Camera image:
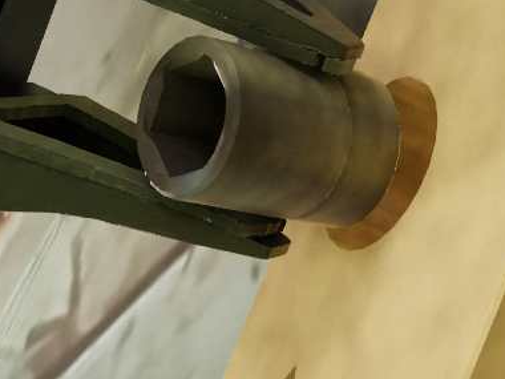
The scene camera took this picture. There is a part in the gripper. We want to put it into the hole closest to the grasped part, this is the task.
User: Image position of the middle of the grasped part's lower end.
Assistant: (350, 149)
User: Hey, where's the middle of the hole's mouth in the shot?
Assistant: (379, 163)
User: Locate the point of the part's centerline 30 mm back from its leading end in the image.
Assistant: (220, 123)
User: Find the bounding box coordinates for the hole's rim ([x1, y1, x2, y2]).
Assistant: [322, 76, 437, 251]
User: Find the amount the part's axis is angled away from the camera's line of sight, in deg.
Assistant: 50 deg
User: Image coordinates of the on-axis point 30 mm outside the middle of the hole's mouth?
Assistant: (243, 101)
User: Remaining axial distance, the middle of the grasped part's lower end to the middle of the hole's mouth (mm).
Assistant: 6.3 mm
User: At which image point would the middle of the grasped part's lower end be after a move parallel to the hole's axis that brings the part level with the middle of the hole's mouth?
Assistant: (378, 162)
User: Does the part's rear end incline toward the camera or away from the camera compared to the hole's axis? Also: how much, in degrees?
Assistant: Toward, 12 deg
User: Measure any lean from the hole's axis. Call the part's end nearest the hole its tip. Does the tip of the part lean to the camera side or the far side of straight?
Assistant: It leans to the far side, by 12°.
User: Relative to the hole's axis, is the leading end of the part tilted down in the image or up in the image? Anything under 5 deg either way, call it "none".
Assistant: Up
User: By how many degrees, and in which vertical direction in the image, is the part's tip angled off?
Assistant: 10° up
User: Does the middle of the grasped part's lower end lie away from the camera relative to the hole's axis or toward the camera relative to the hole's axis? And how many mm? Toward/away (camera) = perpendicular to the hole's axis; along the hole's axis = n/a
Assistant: Away, 0.3 mm
